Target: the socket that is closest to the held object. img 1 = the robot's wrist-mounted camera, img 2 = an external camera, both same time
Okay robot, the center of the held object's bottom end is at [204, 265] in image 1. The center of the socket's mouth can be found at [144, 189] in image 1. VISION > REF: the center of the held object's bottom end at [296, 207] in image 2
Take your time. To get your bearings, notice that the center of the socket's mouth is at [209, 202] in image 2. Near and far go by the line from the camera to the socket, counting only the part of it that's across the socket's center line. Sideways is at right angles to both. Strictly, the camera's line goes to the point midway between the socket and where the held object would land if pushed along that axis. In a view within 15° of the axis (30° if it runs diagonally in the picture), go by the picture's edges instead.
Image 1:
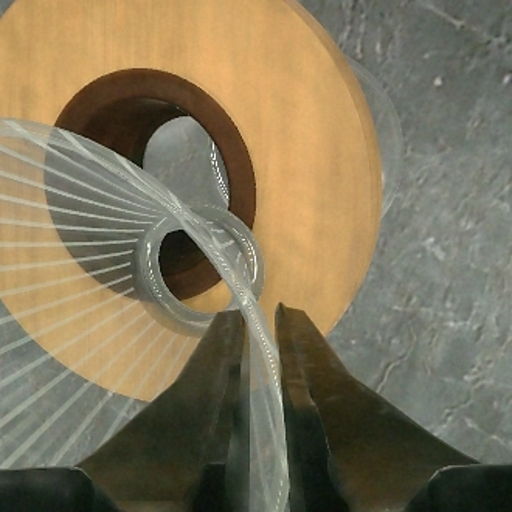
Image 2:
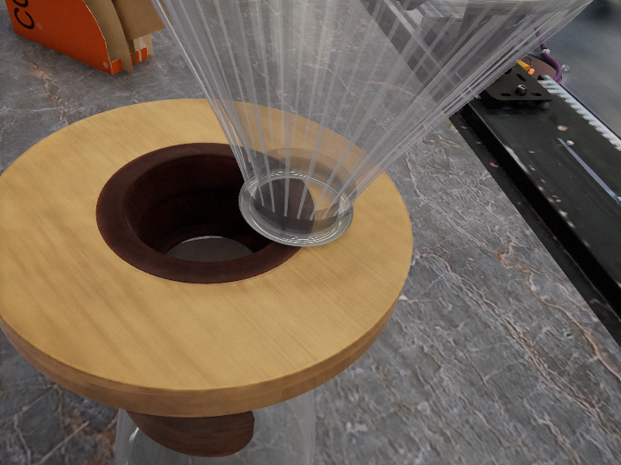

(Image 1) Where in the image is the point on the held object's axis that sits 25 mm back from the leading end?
[161, 297]

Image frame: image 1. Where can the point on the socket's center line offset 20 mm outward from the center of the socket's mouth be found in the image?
[104, 203]

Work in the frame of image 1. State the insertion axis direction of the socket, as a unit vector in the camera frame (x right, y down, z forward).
[0.34, -0.22, 0.92]

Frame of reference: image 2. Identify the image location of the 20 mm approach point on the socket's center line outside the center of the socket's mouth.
[208, 144]

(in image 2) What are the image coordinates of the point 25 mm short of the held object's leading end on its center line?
[309, 135]

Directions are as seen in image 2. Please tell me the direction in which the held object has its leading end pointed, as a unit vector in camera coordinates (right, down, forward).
[-0.16, 0.71, 0.68]

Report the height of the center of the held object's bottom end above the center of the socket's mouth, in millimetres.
1.3

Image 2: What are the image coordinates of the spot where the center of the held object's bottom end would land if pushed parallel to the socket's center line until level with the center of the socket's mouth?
[295, 210]

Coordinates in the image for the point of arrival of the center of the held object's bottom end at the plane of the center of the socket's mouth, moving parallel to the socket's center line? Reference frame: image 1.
[206, 263]

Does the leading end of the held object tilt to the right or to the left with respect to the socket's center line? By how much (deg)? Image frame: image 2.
2 degrees left

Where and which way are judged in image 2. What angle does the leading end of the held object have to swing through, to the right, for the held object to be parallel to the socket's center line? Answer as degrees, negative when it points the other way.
2

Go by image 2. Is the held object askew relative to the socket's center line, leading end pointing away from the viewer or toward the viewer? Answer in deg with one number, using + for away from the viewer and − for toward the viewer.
1

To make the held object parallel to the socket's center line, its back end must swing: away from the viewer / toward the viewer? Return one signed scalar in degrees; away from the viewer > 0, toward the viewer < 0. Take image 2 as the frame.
1

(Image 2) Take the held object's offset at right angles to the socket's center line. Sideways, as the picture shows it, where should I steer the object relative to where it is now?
Further left
